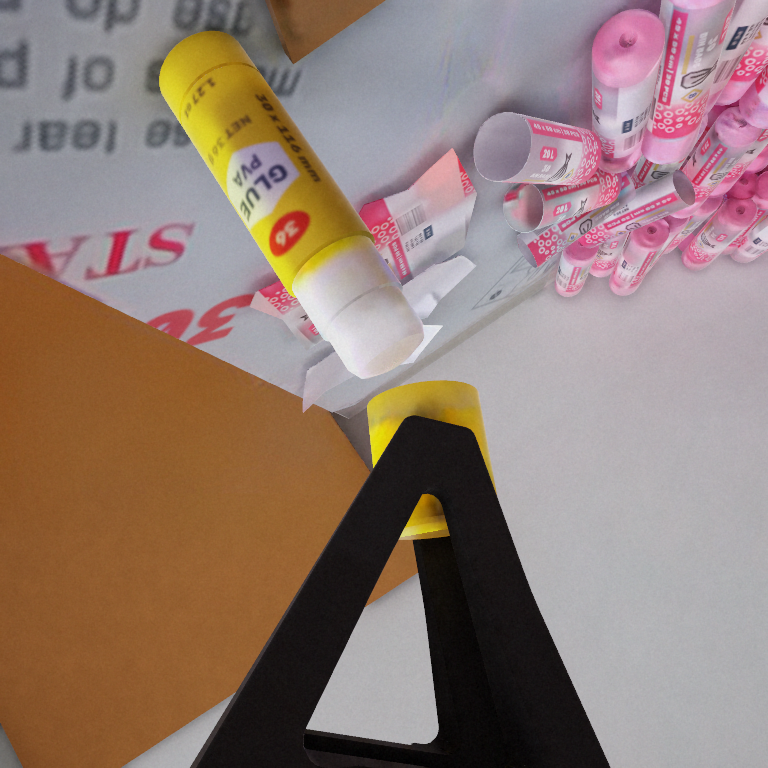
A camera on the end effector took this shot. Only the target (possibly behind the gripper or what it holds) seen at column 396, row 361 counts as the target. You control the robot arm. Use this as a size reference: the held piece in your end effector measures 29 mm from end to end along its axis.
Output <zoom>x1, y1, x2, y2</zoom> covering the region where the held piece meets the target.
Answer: <zoom>270, 280, 600, 610</zoom>
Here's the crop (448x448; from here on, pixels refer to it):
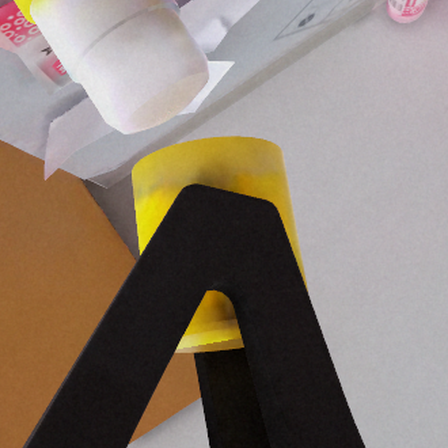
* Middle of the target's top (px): (171, 110)
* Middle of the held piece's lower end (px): (207, 165)
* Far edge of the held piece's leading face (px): (215, 188)
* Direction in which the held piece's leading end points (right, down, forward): [-0.11, -0.92, 0.37]
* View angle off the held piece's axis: 70°
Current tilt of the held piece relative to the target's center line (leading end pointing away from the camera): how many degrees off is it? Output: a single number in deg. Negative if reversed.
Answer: 12
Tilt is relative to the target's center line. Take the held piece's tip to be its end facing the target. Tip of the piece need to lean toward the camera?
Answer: Yes
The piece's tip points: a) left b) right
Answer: b
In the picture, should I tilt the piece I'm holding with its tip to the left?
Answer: Yes
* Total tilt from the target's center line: 27°
